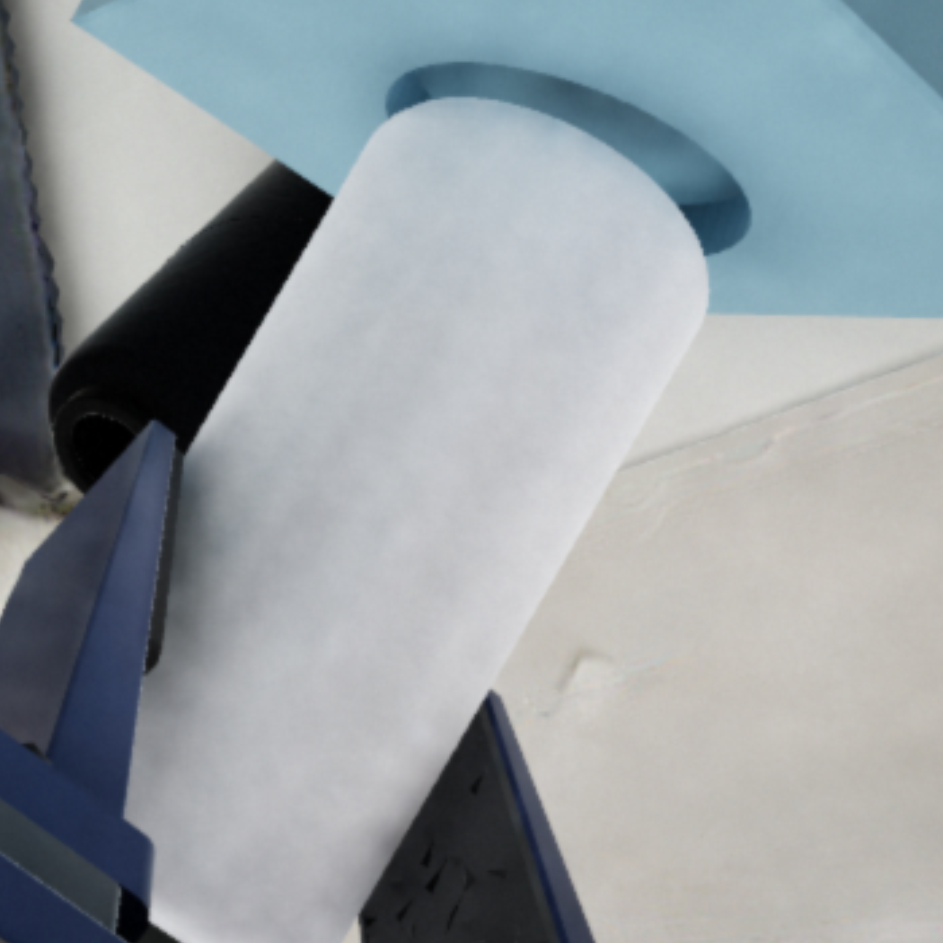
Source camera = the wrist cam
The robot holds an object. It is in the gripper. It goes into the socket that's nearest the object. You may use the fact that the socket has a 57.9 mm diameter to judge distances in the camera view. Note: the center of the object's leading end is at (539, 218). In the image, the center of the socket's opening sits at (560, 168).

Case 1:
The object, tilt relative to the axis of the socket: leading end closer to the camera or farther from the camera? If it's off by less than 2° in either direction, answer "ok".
farther

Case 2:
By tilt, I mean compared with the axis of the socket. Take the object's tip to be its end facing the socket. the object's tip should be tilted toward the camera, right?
yes

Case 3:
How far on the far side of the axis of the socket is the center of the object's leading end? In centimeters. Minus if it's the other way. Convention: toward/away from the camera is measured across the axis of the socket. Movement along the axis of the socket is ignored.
0.0

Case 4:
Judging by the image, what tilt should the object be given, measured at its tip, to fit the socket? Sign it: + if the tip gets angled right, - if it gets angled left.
-7°

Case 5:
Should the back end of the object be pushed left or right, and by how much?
Right, 7°
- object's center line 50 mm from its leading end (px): (381, 489)
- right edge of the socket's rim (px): (743, 237)
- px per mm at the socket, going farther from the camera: 2.6
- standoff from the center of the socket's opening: 0.9 cm
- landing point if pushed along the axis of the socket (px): (560, 166)
